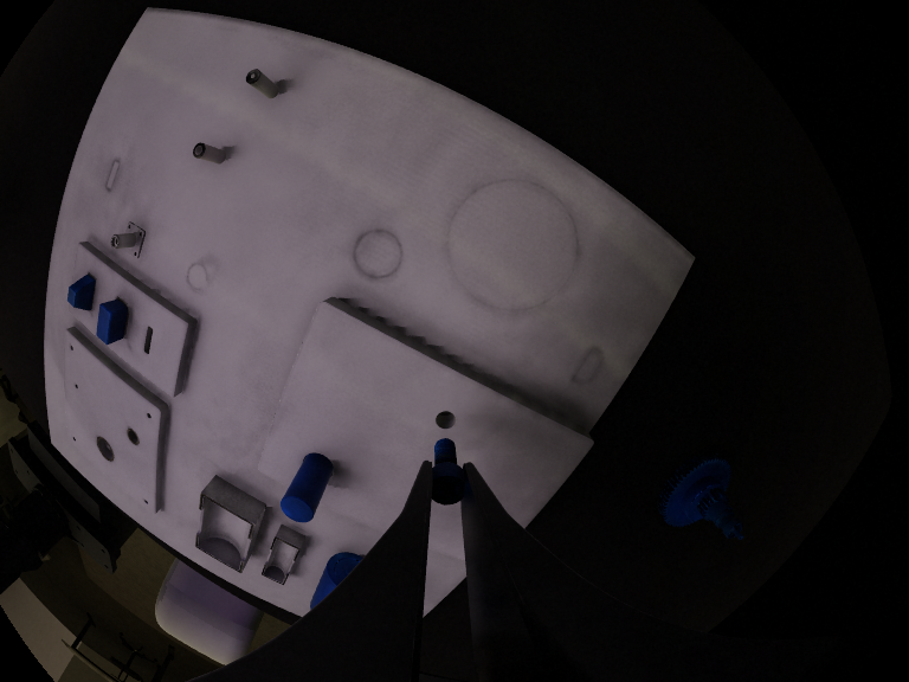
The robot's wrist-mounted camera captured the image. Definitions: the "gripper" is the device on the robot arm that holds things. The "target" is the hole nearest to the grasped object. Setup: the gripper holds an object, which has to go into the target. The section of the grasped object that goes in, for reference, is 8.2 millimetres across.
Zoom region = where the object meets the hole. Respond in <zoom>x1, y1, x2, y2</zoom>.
<zoom>360, 380, 510, 530</zoom>
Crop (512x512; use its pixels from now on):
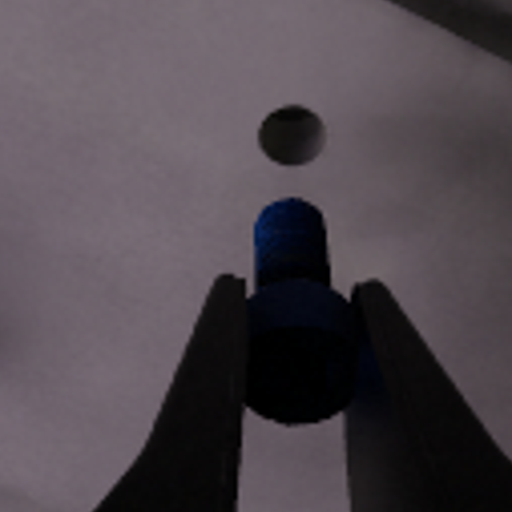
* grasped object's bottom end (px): [289, 225]
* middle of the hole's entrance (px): [293, 137]
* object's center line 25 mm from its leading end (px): [295, 356]
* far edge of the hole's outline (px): [293, 166]
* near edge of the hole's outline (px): [292, 107]
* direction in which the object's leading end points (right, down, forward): [-0.05, -0.26, 0.97]
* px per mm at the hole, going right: 7.3
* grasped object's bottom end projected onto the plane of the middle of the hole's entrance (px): [287, 115]
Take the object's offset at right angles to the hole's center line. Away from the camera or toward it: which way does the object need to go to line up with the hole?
away
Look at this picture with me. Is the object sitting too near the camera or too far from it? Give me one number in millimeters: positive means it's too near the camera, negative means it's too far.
+3.4 mm
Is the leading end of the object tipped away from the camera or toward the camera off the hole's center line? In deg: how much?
away, 1°
